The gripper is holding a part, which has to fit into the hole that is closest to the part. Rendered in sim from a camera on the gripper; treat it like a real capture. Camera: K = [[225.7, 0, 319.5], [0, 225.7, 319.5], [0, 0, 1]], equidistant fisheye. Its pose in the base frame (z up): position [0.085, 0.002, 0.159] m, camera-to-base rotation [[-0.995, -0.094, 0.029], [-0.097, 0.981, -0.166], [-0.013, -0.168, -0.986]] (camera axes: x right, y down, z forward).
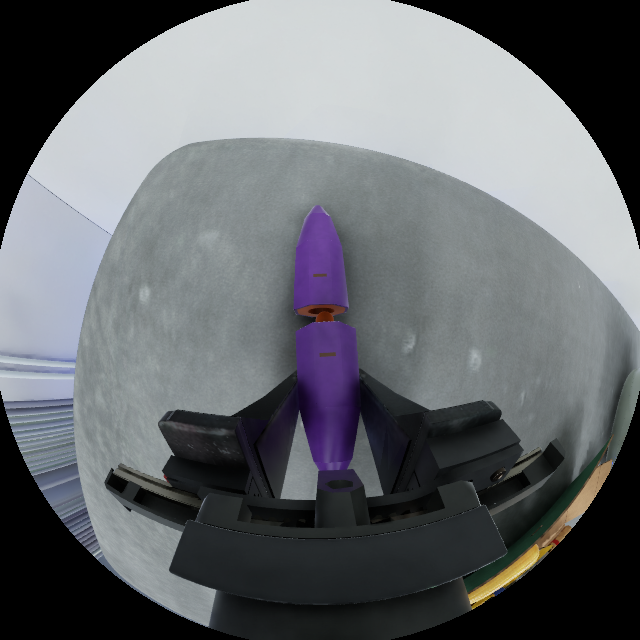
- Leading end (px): (324, 312)
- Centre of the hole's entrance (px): (321, 311)
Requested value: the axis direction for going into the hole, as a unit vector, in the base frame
[0.13, -0.99, -0.02]
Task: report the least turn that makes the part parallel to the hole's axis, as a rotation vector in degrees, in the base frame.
[-17, -2, -1]
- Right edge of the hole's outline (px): (334, 310)
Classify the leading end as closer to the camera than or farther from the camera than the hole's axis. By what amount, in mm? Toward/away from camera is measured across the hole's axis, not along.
Can't tell exactly from this view: probably between 10 mm closer and 2 mm farther. A closer look or another angle would help.
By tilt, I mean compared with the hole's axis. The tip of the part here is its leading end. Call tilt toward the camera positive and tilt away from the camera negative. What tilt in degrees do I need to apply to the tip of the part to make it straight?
+17°
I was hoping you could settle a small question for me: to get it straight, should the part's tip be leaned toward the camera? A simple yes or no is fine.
Yes
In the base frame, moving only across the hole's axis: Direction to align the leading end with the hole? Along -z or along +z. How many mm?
Hard to tell from this view: somewhere between 8 mm -z and 4 mm +z. I'd look again from closer, or from another side.
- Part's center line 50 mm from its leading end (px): (329, 394)
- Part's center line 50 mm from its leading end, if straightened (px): (327, 394)
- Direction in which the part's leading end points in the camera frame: [-0.04, -0.88, 0.47]
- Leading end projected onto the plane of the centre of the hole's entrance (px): (324, 309)
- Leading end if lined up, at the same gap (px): (321, 314)
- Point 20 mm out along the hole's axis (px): (322, 342)
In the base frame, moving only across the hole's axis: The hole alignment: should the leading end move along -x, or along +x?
+x
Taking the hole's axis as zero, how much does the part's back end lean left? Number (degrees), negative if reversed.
-1
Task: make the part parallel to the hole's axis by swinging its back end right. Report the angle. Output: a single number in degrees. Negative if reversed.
-1
